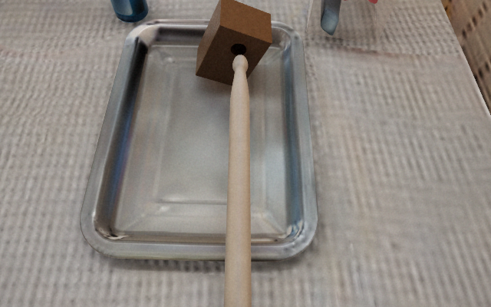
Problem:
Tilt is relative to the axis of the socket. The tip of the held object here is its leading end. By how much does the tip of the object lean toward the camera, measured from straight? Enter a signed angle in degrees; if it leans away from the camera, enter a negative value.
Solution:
-6°

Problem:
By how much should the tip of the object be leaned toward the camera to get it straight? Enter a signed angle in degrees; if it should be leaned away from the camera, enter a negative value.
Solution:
6°

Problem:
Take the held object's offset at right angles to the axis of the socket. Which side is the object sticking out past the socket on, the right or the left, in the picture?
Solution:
right

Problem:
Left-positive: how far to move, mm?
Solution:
1.7 mm
